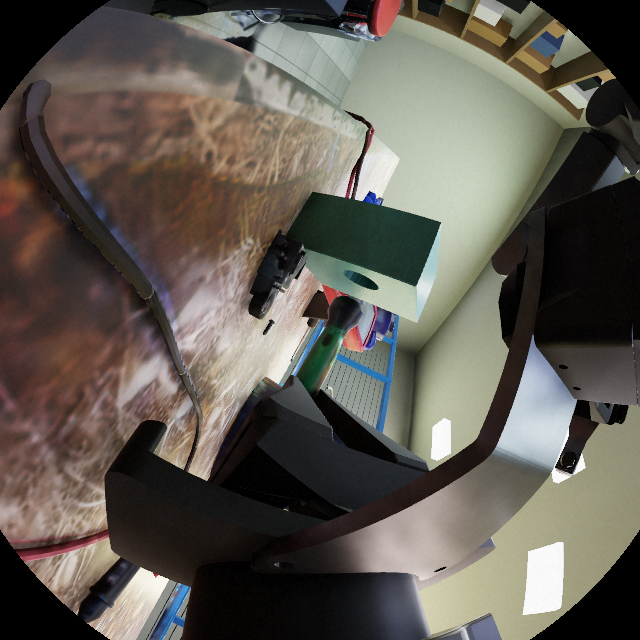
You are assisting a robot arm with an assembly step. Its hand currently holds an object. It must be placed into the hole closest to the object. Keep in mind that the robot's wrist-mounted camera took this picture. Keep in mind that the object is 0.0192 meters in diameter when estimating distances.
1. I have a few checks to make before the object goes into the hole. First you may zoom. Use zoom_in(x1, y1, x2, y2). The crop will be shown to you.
zoom_in(250, 240, 410, 400)
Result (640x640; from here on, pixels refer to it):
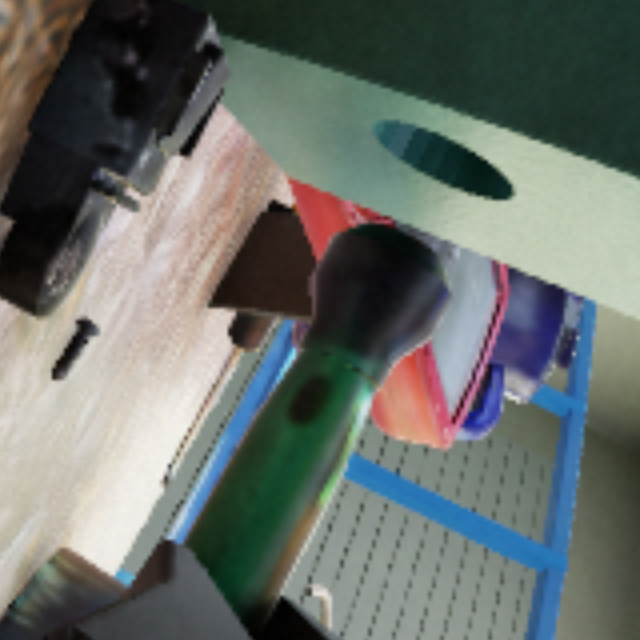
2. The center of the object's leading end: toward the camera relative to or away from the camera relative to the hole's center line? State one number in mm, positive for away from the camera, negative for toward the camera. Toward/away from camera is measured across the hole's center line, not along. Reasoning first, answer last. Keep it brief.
Leading end at (403, 246), hole at (443, 161)
Gap along the axis ≈ 10.1 mm
Pushed straight in, it lands at (433, 184)
Its miss has a component of 25.1 px away from the camera
Scale that way ≈ 1.89 px/mm
Offset = 25.1 / 1.89 = 13.3 mm
=> 13.3
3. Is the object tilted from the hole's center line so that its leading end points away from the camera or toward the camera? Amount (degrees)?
away, 6°
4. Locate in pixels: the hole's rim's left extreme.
(371, 126)
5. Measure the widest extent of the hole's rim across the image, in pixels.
159 px
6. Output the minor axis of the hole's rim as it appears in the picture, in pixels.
43 px
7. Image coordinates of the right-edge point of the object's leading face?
(452, 272)
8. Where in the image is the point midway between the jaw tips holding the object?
(206, 606)
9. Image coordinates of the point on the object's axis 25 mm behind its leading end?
(321, 402)
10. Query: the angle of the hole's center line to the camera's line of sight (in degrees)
74°
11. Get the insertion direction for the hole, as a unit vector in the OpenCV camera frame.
[0.45, -0.89, 0.07]
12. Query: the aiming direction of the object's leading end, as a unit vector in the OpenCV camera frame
[0.47, -0.87, 0.17]
